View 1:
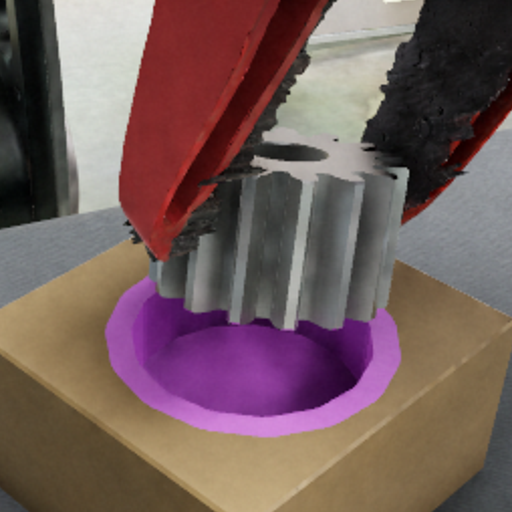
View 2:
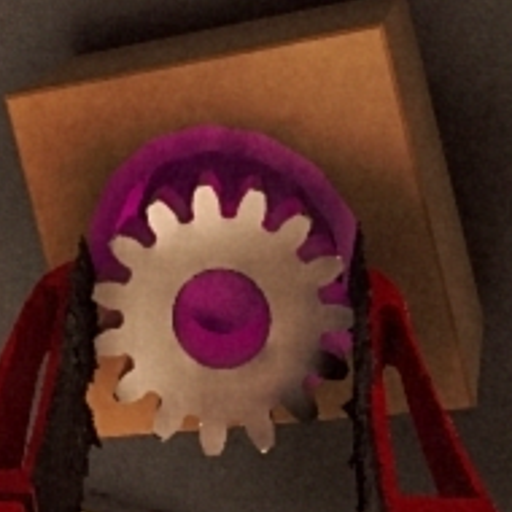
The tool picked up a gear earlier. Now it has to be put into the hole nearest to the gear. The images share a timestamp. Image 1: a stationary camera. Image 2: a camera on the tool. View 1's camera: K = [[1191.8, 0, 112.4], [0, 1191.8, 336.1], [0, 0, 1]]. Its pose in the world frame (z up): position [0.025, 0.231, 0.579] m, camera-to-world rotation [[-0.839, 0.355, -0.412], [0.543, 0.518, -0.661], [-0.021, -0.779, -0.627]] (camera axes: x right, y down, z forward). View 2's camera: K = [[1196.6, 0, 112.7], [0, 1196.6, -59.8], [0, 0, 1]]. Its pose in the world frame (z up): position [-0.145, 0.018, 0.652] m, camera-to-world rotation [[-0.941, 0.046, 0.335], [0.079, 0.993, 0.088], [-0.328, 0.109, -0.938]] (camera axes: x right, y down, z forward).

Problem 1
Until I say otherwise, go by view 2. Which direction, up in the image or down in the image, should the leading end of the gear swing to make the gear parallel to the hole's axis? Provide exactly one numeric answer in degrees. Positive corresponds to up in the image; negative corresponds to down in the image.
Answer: 13
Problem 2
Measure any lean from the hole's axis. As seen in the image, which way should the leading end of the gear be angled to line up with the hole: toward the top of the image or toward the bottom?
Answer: top
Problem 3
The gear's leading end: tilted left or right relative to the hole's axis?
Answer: left
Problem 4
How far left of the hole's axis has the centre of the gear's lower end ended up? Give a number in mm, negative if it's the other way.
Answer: -2.3
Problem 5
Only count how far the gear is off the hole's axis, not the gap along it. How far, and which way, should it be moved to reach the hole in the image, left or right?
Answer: 2.3 mm left
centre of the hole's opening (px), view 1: (251, 335)
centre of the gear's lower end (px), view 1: (266, 288)
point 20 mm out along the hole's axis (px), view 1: (257, 245)
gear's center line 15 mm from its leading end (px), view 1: (276, 207)
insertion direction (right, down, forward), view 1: [0.02, 0.78, 0.63]
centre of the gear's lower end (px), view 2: (223, 290)
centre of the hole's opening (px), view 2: (223, 266)
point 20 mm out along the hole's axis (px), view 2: (195, 308)
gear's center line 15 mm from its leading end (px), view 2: (222, 306)
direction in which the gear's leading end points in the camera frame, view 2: [0.10, 0.11, 0.99]
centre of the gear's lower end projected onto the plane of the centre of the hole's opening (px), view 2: (236, 269)
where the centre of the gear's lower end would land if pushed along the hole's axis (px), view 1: (263, 332)
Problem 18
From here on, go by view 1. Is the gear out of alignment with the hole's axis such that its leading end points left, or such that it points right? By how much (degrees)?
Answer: 3° left
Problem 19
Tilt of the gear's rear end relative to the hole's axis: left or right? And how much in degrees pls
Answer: 3° right
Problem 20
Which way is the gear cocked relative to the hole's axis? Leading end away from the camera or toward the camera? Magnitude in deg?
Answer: 18° toward
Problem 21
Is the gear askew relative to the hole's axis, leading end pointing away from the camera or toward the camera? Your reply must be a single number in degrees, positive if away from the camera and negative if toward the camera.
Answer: -18
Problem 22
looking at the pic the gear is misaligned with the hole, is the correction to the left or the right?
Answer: to the left
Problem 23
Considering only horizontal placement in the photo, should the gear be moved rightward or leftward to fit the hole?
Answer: It should be moved leftward.
